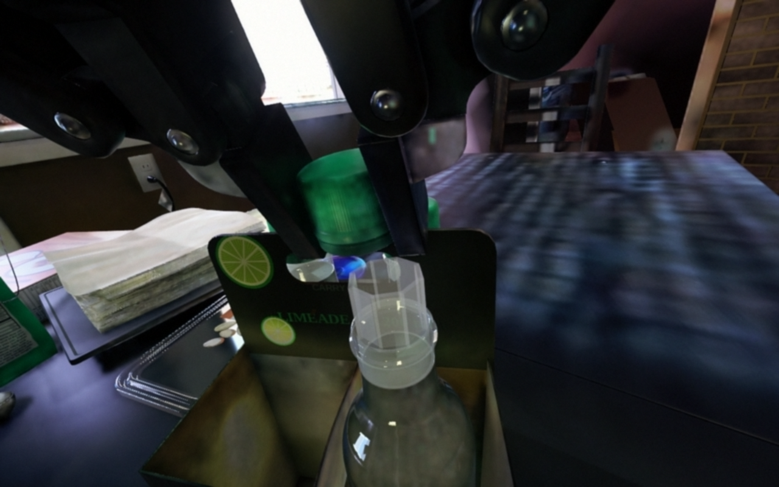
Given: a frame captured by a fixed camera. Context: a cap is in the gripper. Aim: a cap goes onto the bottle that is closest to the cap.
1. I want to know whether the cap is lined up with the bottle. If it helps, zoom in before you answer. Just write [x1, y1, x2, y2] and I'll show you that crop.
[260, 90, 490, 320]
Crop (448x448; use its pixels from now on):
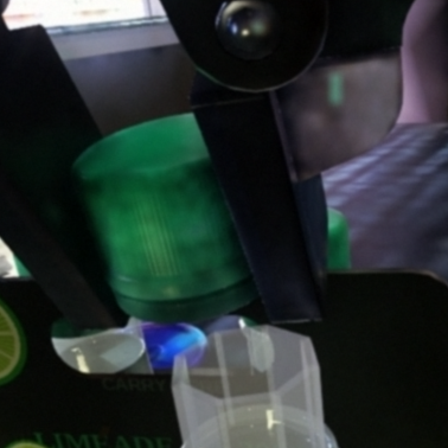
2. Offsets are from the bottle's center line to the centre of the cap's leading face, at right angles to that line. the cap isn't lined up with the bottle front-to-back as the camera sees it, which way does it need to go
forward, toward the camera
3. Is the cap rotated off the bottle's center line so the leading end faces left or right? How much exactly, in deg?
4° right
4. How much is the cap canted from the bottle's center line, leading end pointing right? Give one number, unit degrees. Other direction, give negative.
4
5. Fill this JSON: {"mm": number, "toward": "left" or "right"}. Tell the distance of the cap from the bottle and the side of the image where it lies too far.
{"mm": 4.4, "toward": "left"}
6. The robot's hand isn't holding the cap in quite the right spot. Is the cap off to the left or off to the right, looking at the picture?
It's off to the left.
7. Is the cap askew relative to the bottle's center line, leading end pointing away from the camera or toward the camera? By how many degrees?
7° away
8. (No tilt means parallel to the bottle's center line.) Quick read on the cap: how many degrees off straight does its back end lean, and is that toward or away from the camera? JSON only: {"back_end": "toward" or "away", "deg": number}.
{"back_end": "toward", "deg": 7}
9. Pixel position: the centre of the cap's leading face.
(198, 274)
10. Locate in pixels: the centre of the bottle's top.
(243, 360)
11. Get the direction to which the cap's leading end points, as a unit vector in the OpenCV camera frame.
[0.18, 0.83, 0.54]
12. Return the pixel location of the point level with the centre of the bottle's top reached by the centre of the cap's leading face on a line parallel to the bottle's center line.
(207, 325)
